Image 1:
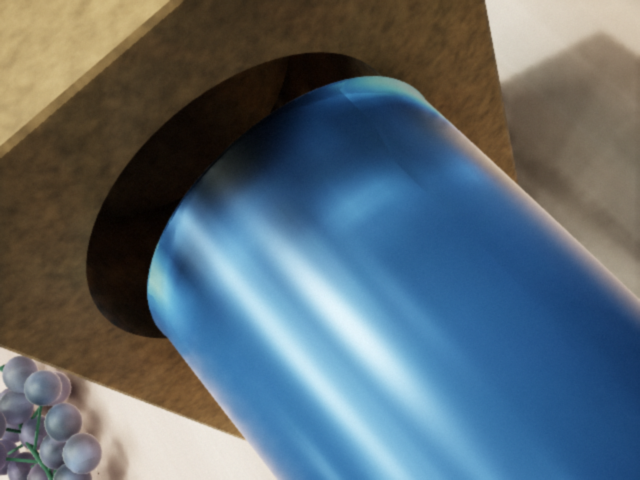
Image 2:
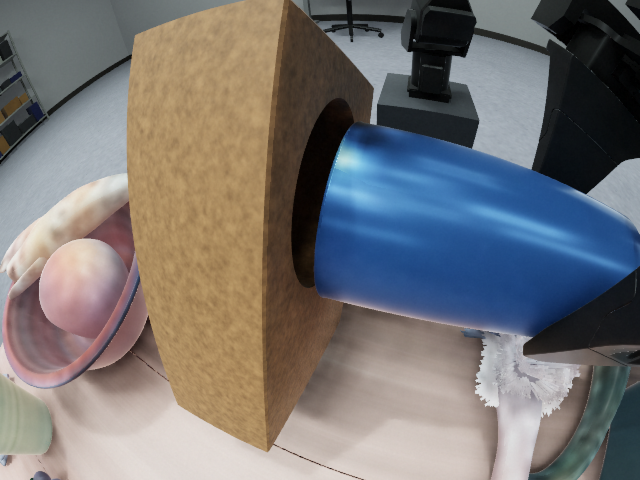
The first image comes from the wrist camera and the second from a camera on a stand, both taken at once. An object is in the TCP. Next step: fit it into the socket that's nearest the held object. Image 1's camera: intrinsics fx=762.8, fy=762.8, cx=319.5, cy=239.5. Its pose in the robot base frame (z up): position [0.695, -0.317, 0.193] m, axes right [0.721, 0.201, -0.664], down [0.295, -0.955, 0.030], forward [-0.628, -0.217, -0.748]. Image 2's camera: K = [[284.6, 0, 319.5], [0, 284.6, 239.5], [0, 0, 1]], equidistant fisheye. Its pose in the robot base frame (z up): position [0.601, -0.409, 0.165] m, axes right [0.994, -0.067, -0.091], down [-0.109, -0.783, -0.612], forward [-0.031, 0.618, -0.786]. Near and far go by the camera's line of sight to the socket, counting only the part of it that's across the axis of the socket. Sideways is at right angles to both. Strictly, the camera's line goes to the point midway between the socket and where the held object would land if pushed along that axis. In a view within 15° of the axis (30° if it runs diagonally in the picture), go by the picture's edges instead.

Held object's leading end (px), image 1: (299, 221)
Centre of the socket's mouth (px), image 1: (257, 210)
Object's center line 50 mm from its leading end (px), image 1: (502, 444)
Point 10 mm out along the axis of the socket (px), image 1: (290, 249)
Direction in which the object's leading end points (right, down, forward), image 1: [-0.60, -0.65, 0.47]
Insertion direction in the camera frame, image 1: [-0.58, -0.65, 0.49]
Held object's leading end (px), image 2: (344, 210)
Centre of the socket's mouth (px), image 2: (332, 194)
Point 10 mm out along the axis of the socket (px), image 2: (362, 200)
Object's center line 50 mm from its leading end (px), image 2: (487, 244)
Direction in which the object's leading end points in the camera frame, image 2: [-0.94, -0.23, 0.25]
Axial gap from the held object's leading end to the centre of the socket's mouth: 3.8 mm
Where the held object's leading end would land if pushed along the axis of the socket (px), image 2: (334, 208)
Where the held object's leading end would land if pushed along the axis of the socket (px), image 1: (287, 207)
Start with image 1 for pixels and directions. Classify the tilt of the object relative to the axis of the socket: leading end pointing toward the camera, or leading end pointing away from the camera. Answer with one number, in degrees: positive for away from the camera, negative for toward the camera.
-1
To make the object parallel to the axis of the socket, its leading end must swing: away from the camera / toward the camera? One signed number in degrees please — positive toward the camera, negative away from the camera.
-1
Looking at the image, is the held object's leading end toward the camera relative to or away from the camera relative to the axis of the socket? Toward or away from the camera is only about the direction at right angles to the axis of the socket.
Away
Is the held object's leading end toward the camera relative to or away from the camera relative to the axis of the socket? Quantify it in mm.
Away, 5.5 mm
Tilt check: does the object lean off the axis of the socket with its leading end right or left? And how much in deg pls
Left, 1°
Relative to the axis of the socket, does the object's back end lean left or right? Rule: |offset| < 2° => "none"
none
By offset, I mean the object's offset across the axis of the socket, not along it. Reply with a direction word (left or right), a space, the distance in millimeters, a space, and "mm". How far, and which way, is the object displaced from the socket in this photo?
right 4.2 mm
